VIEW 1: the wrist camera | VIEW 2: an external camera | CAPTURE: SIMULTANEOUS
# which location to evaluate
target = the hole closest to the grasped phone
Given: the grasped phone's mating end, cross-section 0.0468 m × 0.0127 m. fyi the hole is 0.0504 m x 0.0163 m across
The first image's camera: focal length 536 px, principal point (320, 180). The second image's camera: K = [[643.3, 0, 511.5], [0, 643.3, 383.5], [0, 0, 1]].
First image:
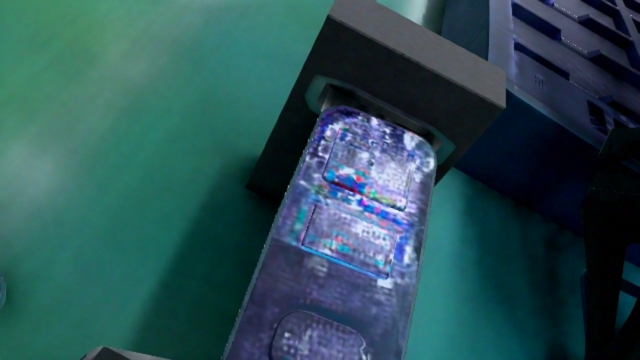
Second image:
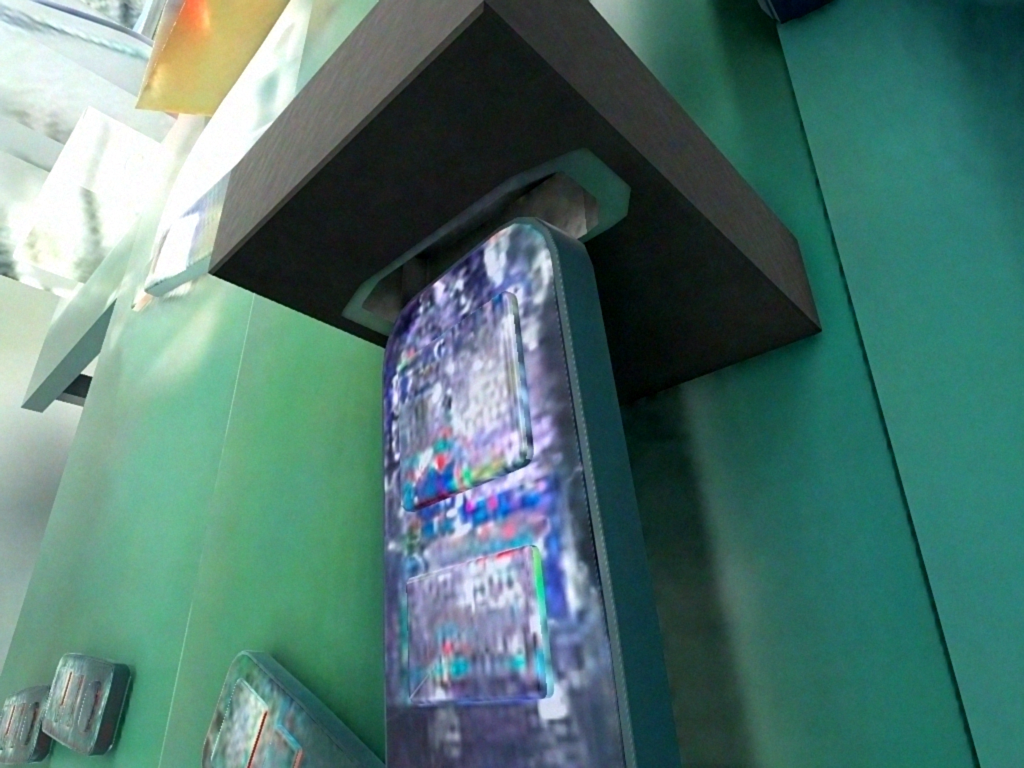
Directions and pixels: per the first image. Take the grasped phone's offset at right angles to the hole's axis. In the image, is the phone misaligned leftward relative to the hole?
No
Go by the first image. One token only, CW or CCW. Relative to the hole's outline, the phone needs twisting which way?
CW
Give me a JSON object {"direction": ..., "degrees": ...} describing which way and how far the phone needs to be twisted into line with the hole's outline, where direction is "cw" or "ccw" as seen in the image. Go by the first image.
{"direction": "cw", "degrees": 6}
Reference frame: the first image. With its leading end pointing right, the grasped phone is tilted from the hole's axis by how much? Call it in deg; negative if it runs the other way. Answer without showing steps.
1
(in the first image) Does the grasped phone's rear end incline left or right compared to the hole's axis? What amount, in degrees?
1 deg left
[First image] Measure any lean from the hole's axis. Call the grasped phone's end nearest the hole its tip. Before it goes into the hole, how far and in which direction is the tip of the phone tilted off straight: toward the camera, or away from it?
5° toward the camera
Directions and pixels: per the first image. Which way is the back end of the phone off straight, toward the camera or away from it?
Away from the camera, by 5°.
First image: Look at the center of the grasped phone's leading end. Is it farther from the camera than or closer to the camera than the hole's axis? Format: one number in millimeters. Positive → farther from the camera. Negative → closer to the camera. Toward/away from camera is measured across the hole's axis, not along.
-0.2
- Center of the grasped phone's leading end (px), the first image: (380, 127)
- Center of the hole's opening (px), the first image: (379, 122)
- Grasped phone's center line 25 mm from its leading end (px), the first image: (366, 174)
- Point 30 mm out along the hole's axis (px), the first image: (365, 174)
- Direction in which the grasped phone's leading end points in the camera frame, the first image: [0.26, -0.73, 0.63]
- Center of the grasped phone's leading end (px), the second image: (471, 271)
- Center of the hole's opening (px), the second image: (470, 262)
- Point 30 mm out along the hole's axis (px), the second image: (469, 420)
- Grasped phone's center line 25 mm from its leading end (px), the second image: (482, 406)
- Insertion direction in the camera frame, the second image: [-0.02, -0.89, 0.45]
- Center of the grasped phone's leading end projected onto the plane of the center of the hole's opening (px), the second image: (472, 259)
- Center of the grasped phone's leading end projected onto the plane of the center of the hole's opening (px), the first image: (381, 123)
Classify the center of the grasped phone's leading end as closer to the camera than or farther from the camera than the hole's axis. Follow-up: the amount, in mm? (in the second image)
0.9 mm closer
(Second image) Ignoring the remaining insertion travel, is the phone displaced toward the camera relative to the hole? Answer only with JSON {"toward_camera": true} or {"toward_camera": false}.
{"toward_camera": true}
